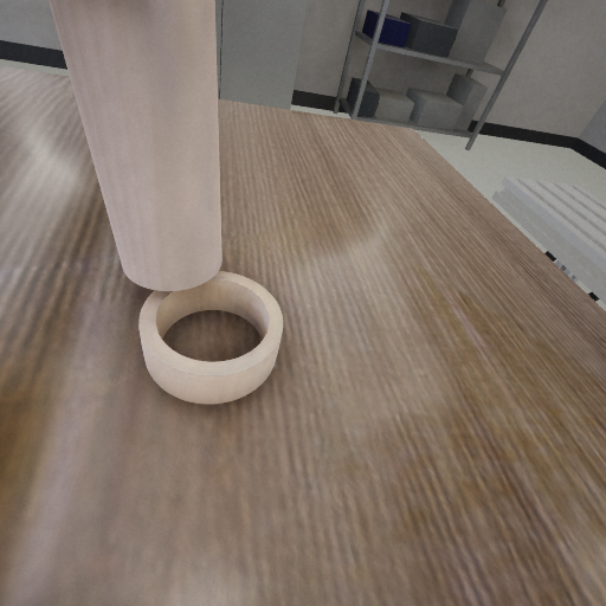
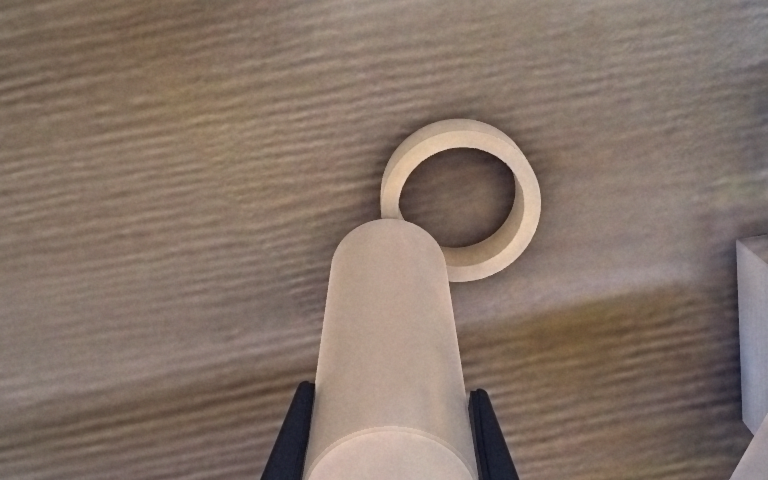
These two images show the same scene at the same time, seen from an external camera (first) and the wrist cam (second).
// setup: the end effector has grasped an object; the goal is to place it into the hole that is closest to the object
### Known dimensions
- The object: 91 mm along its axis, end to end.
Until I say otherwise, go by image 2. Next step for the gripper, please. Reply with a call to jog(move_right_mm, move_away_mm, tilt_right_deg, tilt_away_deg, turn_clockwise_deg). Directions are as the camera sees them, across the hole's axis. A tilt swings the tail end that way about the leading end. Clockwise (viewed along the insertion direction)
jog(21.2, -13.4, 1, -3, 0)
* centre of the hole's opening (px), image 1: (214, 315)
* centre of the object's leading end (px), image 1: (174, 259)
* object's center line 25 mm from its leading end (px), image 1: (163, 187)
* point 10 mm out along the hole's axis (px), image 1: (215, 291)
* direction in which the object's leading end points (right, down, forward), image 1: [-0.14, 0.71, 0.69]
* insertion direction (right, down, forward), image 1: [-0.20, 0.70, 0.69]
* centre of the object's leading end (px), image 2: (388, 272)
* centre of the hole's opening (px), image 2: (461, 208)
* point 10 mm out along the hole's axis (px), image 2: (464, 220)
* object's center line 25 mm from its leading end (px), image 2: (389, 316)
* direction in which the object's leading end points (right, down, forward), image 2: [0.00, -0.39, 0.92]
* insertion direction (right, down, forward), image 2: [-0.01, -0.33, 0.94]
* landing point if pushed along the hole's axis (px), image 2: (388, 267)
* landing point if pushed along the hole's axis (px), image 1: (174, 267)
